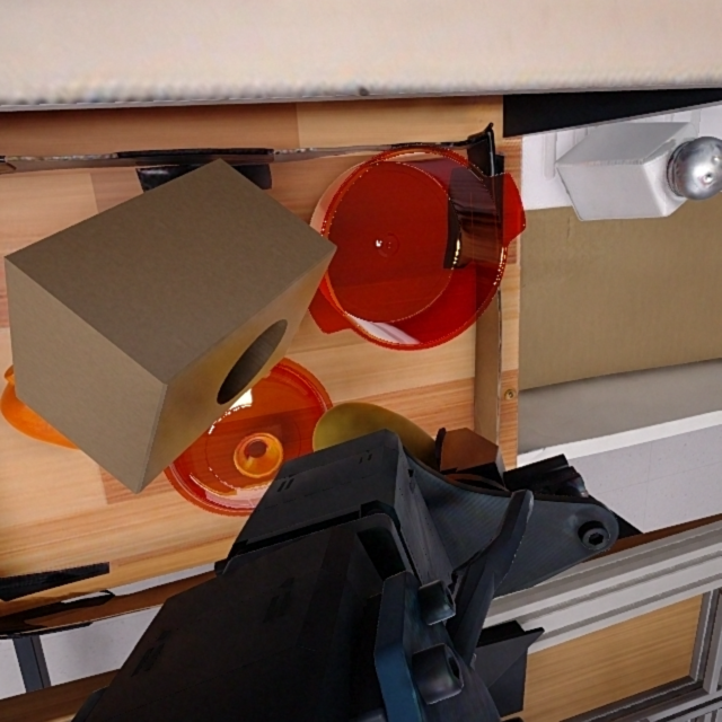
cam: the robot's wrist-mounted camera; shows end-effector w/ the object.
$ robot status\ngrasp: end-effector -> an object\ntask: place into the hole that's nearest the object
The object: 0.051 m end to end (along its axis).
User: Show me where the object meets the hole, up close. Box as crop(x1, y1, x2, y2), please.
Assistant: crop(180, 250, 410, 480)
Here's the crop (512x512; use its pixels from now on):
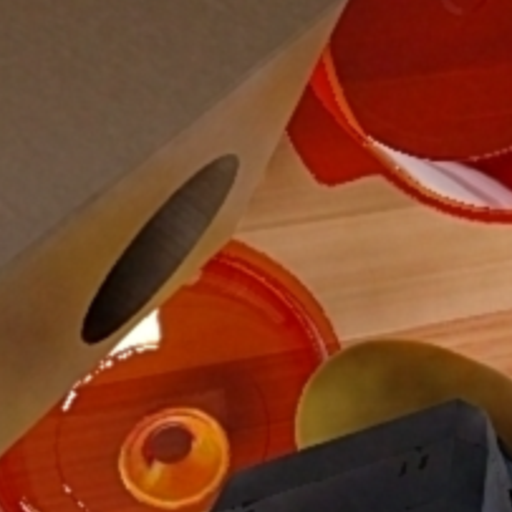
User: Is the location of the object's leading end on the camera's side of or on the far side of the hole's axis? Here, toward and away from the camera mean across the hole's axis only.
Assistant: camera's side
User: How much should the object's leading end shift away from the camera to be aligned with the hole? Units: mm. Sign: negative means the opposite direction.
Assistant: +4.7
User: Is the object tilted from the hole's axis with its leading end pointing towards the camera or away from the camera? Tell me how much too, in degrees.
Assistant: 10 degrees towards
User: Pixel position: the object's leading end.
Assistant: (314, 373)
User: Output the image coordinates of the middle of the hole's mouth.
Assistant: (161, 250)
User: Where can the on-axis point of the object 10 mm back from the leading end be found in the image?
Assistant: (371, 416)
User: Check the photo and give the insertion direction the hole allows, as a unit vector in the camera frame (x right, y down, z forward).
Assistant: [-0.79, -0.61, 0.07]
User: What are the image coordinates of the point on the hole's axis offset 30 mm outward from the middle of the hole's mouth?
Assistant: (326, 379)
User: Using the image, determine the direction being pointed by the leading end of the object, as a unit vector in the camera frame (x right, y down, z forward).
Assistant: [-0.78, -0.61, -0.10]
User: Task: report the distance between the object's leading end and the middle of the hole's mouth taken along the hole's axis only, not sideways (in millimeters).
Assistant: 28.4
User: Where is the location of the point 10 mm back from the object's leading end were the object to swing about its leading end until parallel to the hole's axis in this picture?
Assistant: (371, 418)
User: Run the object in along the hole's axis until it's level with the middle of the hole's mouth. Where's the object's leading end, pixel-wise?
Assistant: (153, 248)
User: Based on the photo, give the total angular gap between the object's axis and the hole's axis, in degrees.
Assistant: 10
